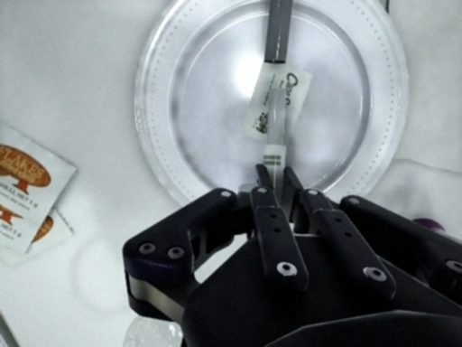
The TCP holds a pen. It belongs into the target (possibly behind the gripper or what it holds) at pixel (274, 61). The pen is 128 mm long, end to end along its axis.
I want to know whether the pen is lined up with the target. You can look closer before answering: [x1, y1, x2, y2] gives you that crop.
[220, 20, 370, 170]
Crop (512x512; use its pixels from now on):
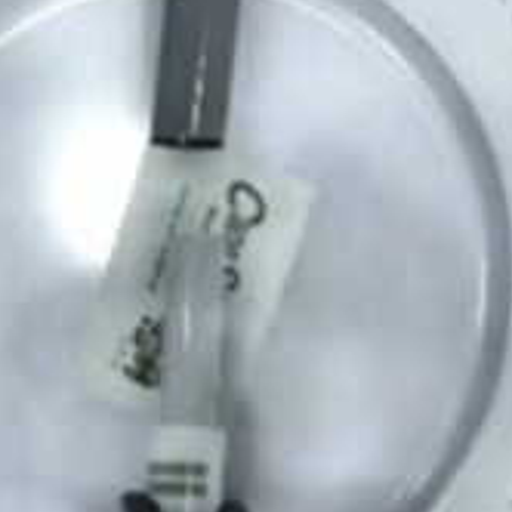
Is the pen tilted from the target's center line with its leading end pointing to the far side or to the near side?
Far side
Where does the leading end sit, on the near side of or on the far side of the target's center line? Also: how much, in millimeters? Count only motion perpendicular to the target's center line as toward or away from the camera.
Unclear from this view: probably between 14 mm to the near side and 2 mm to the far side. A closer look or another angle would help.
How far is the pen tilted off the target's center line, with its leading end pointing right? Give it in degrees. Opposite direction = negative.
-3.4
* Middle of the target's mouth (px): (187, 143)
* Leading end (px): (196, 240)
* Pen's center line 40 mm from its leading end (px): (185, 449)
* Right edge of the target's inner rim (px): (224, 145)
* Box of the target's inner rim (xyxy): [150, 136, 224, 149]
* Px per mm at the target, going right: 5.3
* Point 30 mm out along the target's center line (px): (169, 305)
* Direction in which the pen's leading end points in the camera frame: [0.05, -1.00, -0.02]
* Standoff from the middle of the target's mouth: 18 mm
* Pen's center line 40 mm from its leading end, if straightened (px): (172, 446)
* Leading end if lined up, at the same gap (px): (176, 240)
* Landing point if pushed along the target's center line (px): (207, 141)
